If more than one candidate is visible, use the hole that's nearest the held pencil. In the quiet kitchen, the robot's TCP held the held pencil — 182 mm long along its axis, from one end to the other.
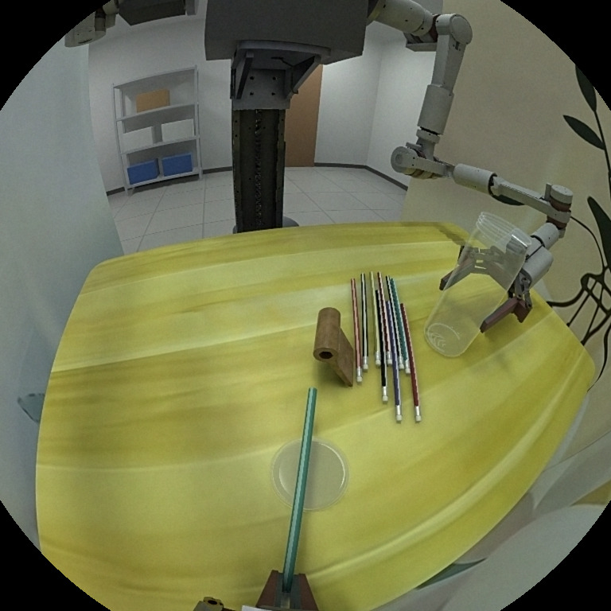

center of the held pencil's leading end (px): (312, 389)
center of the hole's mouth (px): (325, 355)
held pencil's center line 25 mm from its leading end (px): (309, 415)
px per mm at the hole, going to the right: 1.1
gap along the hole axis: 32 mm
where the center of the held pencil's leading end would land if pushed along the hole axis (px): (316, 359)

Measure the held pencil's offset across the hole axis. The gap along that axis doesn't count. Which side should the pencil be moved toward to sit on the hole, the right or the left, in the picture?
right

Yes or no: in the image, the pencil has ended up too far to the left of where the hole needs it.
Yes

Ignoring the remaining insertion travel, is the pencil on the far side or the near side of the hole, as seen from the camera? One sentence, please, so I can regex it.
It is on the far side.

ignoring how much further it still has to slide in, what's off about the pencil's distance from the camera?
it's too far

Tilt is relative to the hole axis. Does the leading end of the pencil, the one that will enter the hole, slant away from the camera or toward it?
away
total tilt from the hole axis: 3.0 degrees
